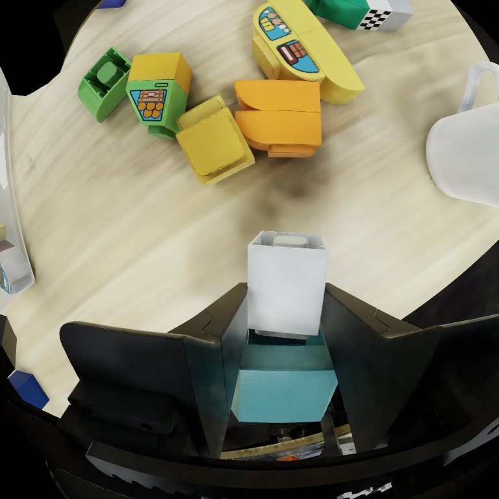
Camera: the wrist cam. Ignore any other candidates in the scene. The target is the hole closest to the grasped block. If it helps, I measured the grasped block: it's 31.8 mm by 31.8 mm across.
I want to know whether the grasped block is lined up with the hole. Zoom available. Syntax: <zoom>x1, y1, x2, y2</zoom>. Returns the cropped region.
<zoom>220, 240, 370, 390</zoom>
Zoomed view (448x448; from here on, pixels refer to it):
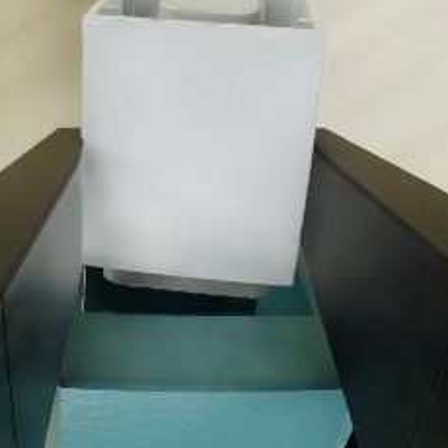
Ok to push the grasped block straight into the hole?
No. Roll the grasped block 11° counterclockwise, as seen from its rear end. Then slide it straight in.
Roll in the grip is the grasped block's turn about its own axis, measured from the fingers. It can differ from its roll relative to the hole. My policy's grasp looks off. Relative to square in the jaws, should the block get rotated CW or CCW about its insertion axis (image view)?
CCW
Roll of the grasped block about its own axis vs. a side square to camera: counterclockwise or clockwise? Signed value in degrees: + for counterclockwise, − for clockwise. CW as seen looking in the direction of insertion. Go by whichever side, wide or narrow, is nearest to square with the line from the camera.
-3
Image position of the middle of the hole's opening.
(190, 253)
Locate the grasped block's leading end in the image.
(192, 249)
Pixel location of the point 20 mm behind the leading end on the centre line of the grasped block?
(201, 141)
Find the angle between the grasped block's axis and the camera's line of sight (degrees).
59
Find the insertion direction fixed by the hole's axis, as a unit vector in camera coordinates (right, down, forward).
[-0.04, 0.96, 0.27]
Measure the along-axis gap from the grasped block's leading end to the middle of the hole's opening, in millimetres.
1.0
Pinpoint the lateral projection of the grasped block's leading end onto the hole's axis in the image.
(191, 249)
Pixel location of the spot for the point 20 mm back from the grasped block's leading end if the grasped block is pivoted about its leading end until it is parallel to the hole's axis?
(205, 142)
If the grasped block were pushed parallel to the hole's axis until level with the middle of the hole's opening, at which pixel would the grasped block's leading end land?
(192, 254)
